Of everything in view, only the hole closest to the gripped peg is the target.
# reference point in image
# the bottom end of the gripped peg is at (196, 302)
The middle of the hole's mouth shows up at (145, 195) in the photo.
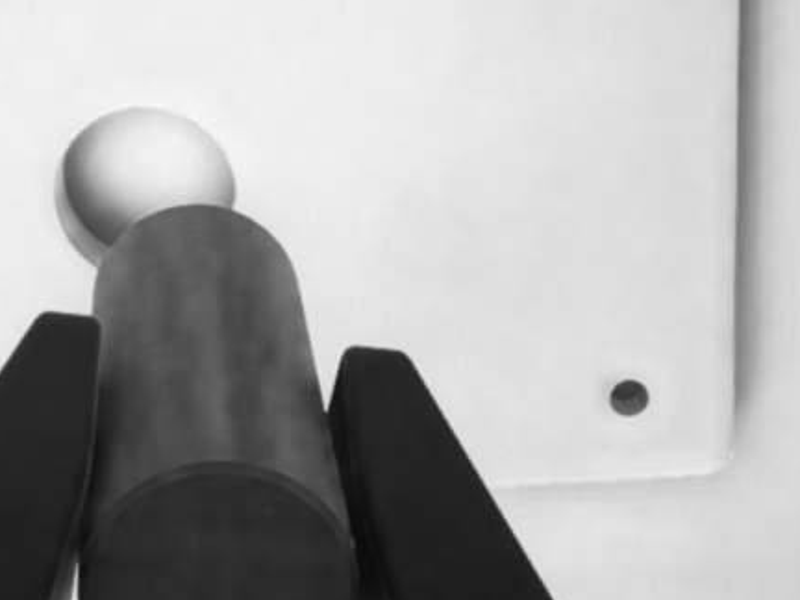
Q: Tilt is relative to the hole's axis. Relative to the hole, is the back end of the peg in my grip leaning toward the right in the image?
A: Yes
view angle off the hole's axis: 17 degrees
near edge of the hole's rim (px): (163, 107)
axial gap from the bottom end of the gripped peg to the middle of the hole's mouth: 39 mm
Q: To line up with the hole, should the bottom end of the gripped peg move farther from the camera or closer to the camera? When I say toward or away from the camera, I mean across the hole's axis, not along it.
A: farther
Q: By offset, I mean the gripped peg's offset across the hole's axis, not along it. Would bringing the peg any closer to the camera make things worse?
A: Yes
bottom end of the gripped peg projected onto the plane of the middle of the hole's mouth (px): (218, 165)
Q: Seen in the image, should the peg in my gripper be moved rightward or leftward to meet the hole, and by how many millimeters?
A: Leftward, 6 mm
